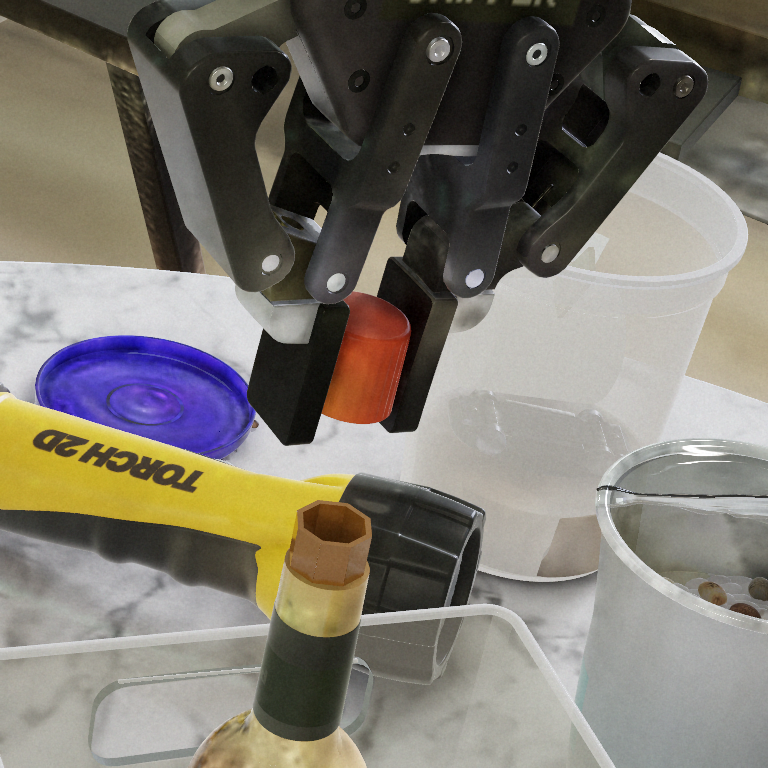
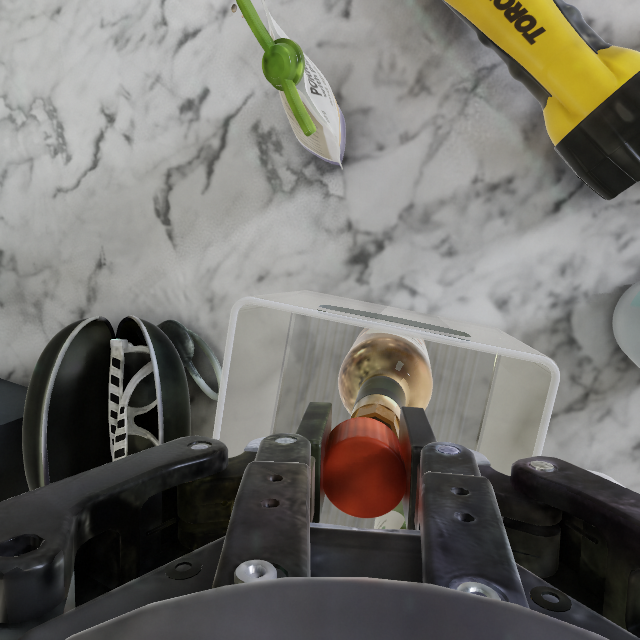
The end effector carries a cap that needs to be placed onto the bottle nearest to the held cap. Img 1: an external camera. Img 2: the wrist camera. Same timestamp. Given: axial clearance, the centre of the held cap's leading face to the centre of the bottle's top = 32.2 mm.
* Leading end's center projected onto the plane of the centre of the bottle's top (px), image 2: [371, 421]
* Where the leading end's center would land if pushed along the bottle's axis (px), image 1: [319, 509]
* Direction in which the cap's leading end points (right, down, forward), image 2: [0.07, -0.14, 0.99]
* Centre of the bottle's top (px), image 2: [372, 437]
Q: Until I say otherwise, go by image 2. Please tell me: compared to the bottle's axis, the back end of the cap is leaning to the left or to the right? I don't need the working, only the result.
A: Right
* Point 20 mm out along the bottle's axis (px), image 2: [368, 458]
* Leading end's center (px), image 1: [342, 396]
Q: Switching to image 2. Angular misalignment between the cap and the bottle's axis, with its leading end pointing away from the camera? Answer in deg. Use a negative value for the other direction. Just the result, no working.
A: -0.6
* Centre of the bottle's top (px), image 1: [334, 523]
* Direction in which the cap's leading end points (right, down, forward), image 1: [-0.28, 0.83, 0.49]
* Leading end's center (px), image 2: [363, 453]
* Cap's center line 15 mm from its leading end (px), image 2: [363, 475]
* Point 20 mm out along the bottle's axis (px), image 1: [348, 453]
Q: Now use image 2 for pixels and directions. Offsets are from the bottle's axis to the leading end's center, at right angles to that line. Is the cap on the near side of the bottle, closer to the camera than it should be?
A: Yes
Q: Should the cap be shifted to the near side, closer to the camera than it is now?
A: No
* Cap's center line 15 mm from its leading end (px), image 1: [360, 341]
